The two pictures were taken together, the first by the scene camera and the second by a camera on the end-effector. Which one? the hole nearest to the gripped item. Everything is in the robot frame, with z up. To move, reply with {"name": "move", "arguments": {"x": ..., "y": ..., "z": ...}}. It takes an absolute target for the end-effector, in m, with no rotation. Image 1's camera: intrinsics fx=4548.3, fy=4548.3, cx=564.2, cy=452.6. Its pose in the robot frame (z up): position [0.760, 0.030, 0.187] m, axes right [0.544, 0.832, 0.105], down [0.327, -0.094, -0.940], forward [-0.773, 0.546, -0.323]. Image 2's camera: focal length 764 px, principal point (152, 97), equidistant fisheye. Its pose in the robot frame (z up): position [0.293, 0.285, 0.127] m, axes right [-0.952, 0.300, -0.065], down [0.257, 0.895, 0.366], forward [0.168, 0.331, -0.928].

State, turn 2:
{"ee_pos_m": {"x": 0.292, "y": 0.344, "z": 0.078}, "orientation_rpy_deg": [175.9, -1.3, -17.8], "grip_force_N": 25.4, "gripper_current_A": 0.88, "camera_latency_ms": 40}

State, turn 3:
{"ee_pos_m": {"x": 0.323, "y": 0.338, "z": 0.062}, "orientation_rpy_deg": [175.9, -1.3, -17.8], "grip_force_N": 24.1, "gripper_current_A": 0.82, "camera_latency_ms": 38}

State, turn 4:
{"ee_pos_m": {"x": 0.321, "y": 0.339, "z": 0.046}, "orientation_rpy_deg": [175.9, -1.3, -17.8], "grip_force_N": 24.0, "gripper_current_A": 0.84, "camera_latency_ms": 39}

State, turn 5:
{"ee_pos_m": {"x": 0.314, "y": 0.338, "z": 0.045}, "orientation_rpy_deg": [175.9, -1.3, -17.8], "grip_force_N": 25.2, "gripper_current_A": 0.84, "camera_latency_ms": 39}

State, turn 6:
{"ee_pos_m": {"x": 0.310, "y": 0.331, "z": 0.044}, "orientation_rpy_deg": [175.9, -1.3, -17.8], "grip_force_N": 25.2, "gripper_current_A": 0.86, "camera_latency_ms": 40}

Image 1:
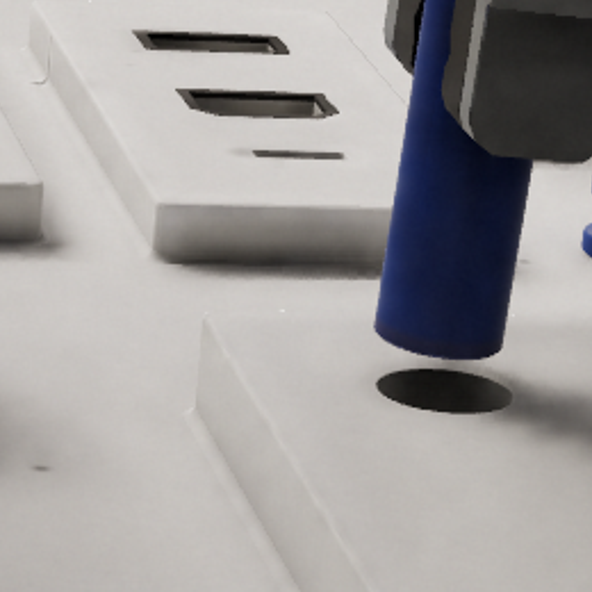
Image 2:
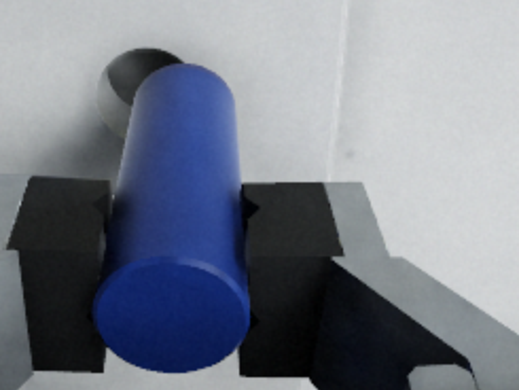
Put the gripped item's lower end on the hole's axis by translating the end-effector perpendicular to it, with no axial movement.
{"name": "move", "arguments": {"x": 0.316, "y": 0.329, "z": 0.044}}
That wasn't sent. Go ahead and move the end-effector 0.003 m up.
{"name": "move", "arguments": {"x": 0.310, "y": 0.331, "z": 0.047}}
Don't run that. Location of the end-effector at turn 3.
{"x": 0.323, "y": 0.338, "z": 0.062}
